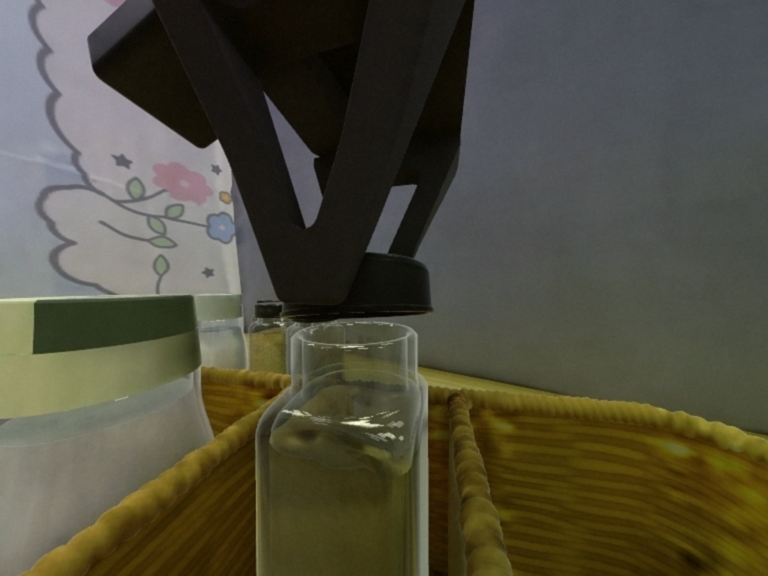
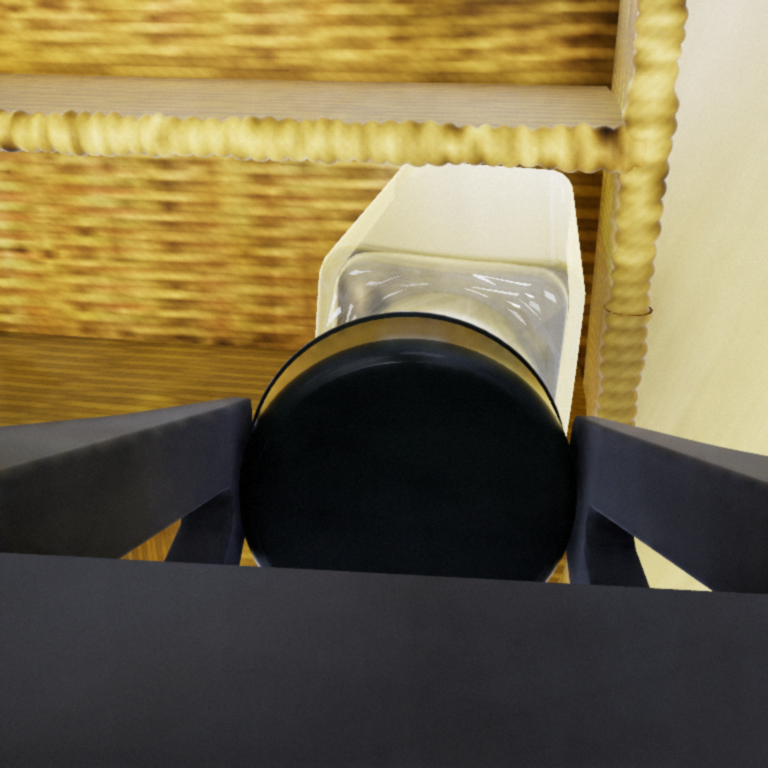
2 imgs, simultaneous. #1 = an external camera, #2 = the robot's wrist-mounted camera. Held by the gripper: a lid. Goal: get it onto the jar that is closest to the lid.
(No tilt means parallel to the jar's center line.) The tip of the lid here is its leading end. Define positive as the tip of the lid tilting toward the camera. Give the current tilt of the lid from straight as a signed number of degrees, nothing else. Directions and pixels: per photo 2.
-6

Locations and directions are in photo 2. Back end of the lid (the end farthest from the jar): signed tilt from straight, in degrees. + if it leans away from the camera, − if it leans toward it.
-6°

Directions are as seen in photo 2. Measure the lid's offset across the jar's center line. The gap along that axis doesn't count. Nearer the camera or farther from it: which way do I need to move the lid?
Nearer the camera.

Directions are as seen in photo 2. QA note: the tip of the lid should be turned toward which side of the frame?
Right

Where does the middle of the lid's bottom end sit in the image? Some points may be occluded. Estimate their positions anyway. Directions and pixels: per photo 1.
(359, 316)

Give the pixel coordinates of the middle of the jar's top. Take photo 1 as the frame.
(356, 330)

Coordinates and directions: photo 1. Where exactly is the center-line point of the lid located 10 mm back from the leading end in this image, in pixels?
(359, 283)

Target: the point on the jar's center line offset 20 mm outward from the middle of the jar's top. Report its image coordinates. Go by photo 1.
(355, 266)

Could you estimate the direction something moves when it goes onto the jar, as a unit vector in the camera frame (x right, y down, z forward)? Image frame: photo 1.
[0.00, 1.00, 0.01]

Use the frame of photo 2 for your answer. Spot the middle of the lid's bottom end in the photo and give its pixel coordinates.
(406, 463)

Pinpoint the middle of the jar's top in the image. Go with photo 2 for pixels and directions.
(425, 437)

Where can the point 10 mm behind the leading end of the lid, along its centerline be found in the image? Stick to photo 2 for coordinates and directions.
(407, 496)

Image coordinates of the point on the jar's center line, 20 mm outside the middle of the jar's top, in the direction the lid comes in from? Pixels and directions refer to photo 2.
(405, 510)

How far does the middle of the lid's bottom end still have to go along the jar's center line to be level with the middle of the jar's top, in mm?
4.8 mm

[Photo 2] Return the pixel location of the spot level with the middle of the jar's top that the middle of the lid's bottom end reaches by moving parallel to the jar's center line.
(411, 447)

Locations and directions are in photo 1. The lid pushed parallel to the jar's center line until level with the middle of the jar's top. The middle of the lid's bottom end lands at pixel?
(359, 332)
